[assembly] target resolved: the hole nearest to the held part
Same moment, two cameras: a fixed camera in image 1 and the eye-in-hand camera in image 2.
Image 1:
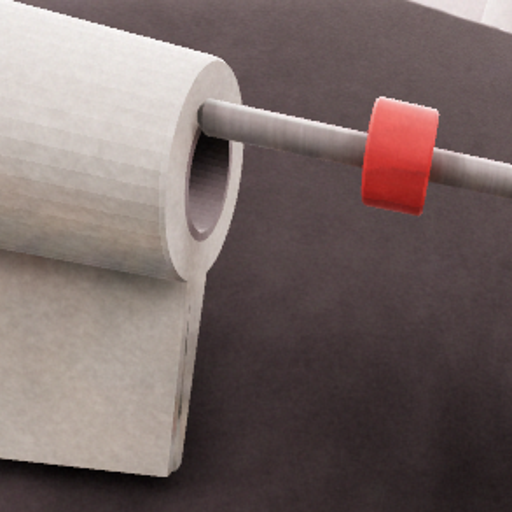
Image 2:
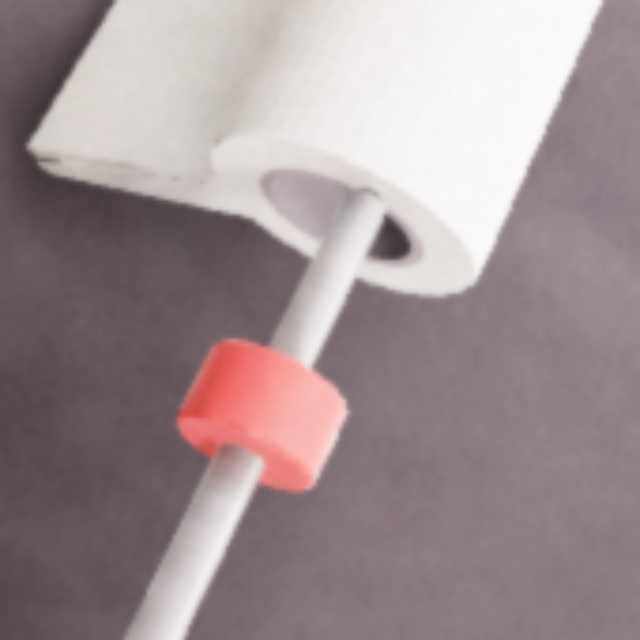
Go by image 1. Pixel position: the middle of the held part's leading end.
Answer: [201, 115]

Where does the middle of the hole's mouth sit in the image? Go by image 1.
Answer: [210, 175]

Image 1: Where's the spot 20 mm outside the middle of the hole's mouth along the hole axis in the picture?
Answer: [354, 208]

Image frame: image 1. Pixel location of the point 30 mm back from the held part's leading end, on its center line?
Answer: [437, 166]

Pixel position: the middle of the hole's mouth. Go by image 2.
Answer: [340, 218]

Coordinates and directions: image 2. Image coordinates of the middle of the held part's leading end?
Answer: [369, 194]

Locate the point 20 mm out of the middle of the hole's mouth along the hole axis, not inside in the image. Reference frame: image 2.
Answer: [257, 386]

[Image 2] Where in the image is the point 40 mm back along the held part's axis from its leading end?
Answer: [188, 566]

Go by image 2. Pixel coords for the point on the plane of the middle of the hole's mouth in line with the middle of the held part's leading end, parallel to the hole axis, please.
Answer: [370, 192]

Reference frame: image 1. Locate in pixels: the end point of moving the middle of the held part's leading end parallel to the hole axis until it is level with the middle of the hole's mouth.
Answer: [198, 115]

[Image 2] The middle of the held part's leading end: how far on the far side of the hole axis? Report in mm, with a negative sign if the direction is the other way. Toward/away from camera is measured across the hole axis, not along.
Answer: -10

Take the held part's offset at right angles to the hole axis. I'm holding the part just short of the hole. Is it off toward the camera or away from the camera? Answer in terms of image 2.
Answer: It's off toward the camera.

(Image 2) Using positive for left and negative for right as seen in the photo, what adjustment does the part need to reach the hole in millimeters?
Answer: +2 mm

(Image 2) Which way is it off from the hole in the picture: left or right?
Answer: Right

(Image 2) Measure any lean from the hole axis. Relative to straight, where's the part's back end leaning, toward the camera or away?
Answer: It's leaning toward the camera.

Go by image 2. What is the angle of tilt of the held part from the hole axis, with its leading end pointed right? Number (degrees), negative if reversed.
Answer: 0
